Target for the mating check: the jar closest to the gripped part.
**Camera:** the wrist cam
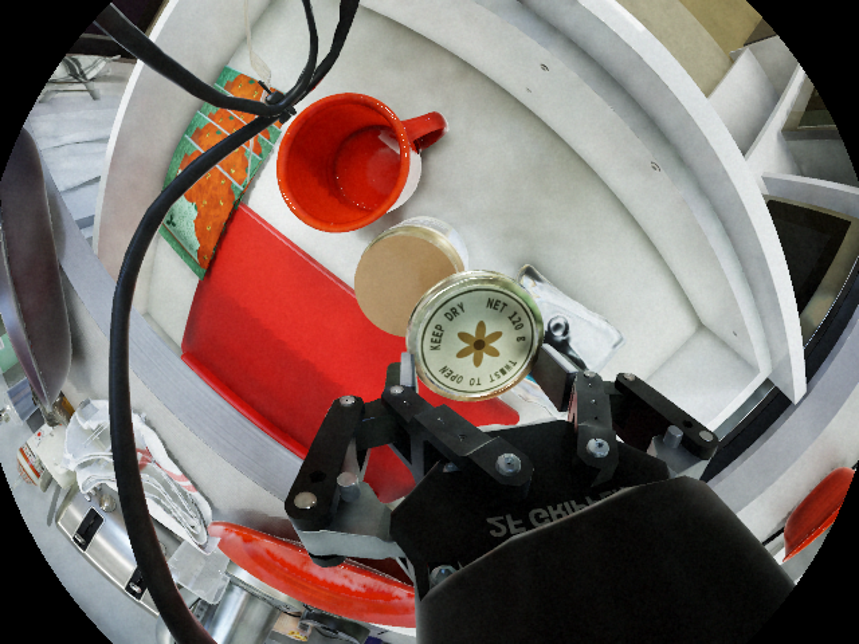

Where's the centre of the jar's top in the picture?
(404, 289)
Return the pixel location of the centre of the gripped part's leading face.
(475, 337)
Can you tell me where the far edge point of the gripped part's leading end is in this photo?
(456, 394)
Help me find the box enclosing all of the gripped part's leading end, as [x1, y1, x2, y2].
[405, 269, 540, 395]
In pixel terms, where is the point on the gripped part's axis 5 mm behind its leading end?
(478, 342)
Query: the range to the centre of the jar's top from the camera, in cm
19.2 cm
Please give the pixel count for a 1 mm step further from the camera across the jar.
1.5
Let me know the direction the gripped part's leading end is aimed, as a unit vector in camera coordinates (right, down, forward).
[-0.07, -0.38, 0.92]
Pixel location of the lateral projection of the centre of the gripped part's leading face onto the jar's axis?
(392, 308)
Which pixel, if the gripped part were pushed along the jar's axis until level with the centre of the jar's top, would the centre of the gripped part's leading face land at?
(476, 314)
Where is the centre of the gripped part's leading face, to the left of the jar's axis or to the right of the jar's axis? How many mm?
Right, 47 mm
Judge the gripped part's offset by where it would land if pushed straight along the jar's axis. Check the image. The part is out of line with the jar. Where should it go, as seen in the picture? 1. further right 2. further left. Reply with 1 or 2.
2
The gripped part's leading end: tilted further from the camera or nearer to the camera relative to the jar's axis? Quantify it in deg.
Further, 5°
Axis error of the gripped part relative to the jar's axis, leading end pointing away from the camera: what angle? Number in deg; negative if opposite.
5
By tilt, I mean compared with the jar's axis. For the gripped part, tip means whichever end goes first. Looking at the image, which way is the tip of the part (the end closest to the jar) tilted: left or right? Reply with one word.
left
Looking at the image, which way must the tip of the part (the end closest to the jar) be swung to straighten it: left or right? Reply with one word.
right
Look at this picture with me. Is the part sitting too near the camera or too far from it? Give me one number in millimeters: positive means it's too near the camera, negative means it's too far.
-3 mm
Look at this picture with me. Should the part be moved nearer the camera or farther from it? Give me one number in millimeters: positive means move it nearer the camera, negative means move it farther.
+3 mm
